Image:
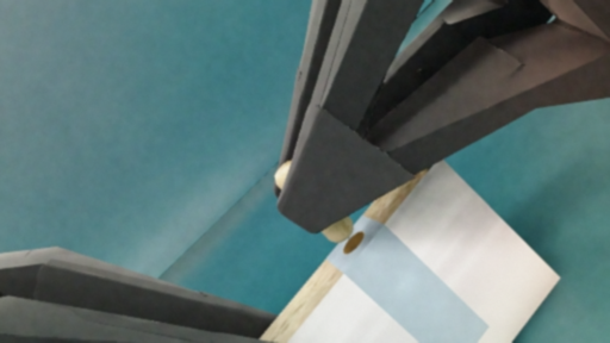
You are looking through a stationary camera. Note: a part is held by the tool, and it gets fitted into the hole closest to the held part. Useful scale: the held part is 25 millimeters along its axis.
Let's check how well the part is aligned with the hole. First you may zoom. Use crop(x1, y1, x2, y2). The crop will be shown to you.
crop(240, 140, 400, 300)
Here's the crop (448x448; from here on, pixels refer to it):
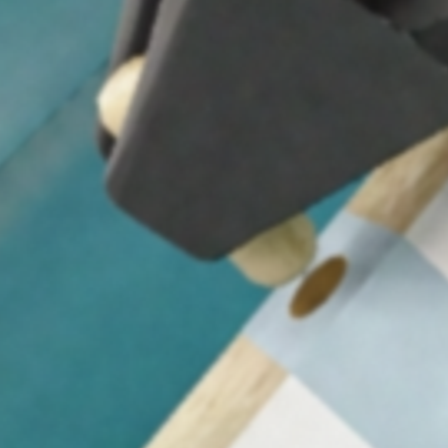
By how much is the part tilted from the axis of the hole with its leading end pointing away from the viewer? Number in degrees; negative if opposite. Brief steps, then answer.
If it were straight, the part would be seen about 68° from end-on
It's seen about 58° from end-on
Its back end leans 68 - 58 = 10° toward the viewer, so its leading end points away from the viewer
Answer: 10
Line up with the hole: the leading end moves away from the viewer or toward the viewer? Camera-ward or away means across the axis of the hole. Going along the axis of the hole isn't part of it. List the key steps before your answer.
Leading end at (289, 260), hole at (317, 287)
Gap along the axis ≈ 6.8 mm
Pushed straight in, it lands at (339, 304)
Its miss has a component of 28.0 px toward the viewer
Scale that way ≈ 4.15 px/mm
Offset = 28.0 / 4.15 = 6.7 mm
Answer: away
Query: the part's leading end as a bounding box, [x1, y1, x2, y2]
[256, 227, 324, 294]
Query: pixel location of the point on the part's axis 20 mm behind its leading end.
(160, 118)
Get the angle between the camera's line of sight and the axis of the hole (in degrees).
67 deg
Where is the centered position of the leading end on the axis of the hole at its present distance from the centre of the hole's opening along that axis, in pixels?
(269, 244)
